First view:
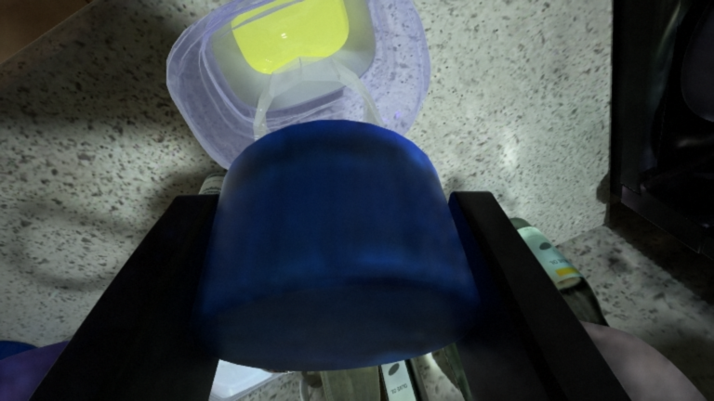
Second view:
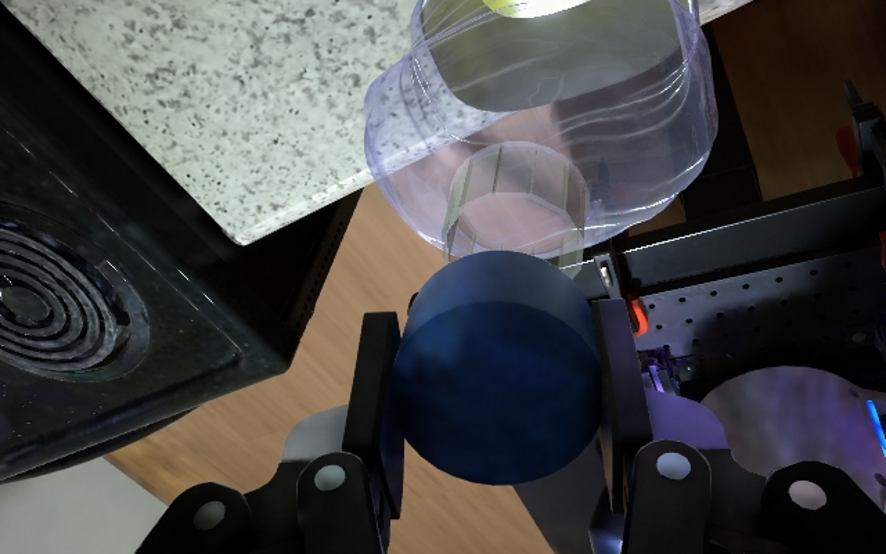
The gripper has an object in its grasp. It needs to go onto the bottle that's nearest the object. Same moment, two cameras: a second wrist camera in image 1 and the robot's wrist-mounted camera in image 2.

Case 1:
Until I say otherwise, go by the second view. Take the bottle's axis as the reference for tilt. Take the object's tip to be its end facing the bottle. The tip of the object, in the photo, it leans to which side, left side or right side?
left
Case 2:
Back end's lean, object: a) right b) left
a
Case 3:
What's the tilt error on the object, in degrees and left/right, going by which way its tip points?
2° left
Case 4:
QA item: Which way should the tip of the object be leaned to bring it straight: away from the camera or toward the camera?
The tip should be leaned 17° toward the camera.
